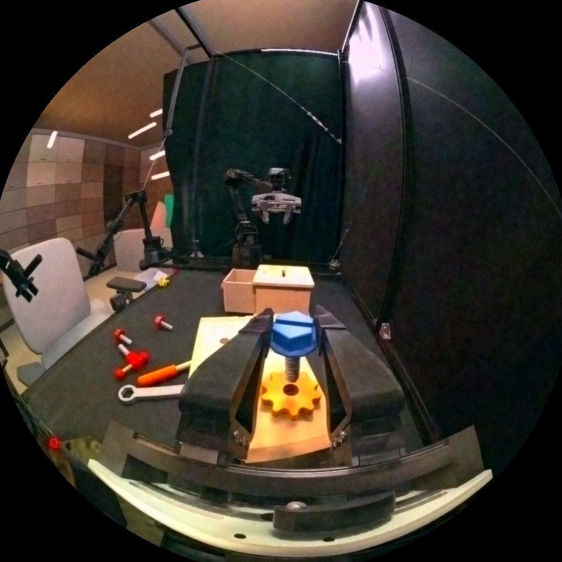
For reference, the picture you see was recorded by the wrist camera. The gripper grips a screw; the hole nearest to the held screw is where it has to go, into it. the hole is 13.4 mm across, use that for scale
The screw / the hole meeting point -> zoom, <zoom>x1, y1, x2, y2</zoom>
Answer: <zoom>250, 310, 350, 410</zoom>
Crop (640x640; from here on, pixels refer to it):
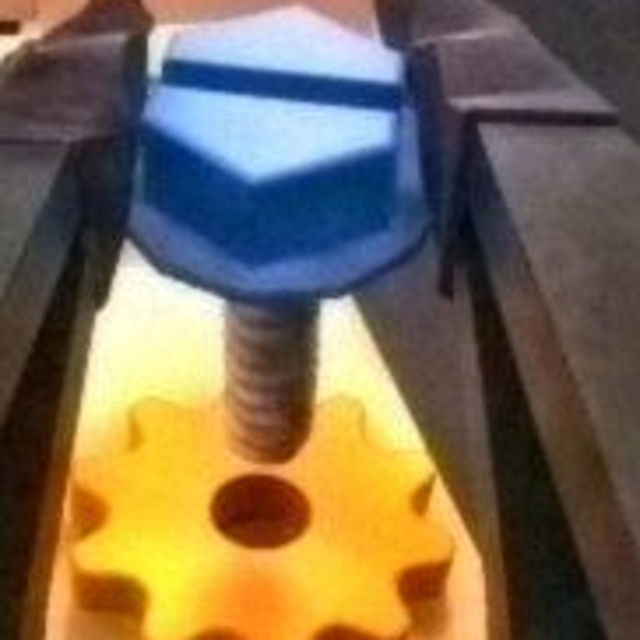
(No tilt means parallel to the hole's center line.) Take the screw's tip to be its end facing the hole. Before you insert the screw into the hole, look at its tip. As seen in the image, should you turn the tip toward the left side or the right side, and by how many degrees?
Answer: The left side, 3.1 degrees
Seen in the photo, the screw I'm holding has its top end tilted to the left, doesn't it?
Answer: Yes
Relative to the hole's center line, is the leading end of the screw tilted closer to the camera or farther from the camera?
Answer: Farther
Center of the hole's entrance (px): [260, 510]
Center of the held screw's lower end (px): [268, 431]
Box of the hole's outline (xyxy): [210, 473, 310, 549]
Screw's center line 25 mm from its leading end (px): [271, 308]
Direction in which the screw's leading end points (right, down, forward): [0.02, 0.88, 0.47]
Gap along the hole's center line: 16.7 mm
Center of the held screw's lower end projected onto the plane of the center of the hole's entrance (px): [258, 510]
